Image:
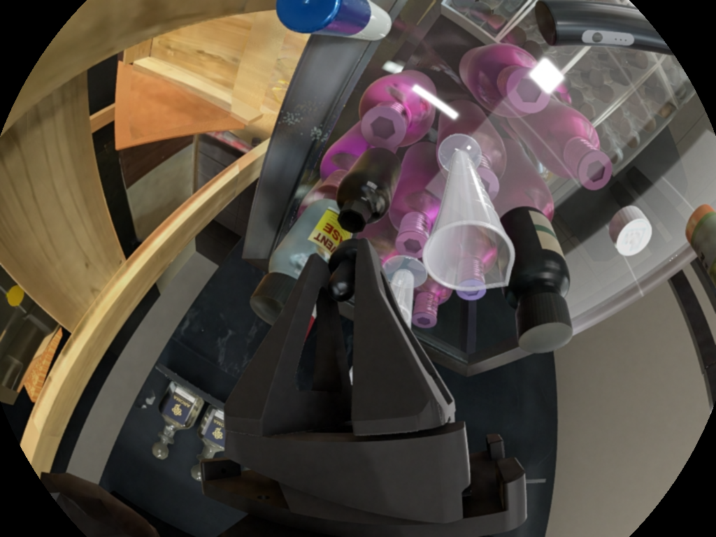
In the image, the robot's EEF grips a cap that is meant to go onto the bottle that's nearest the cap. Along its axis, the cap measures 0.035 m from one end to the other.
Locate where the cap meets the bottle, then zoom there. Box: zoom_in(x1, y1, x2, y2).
zoom_in(270, 190, 450, 370)
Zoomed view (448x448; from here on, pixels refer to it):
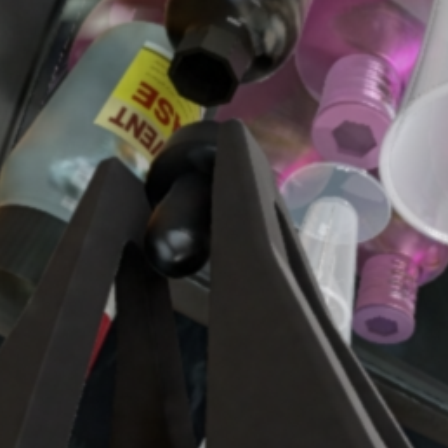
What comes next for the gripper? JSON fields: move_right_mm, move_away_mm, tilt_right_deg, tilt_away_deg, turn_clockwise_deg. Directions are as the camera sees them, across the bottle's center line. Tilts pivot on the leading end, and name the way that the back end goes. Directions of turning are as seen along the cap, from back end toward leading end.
{"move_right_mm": -9.9, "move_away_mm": -1.9, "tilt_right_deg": 2, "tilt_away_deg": 21, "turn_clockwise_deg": 0}
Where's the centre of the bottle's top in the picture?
[202, 78]
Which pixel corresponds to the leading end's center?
[211, 169]
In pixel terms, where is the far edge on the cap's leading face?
[190, 211]
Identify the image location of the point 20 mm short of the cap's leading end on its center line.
[190, 215]
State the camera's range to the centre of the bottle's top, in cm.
14.8 cm
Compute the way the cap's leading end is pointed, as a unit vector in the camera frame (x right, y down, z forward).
[0.17, -0.44, 0.88]
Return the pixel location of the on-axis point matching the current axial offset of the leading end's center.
[169, 143]
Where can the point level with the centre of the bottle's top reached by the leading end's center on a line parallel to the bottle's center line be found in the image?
[239, 102]
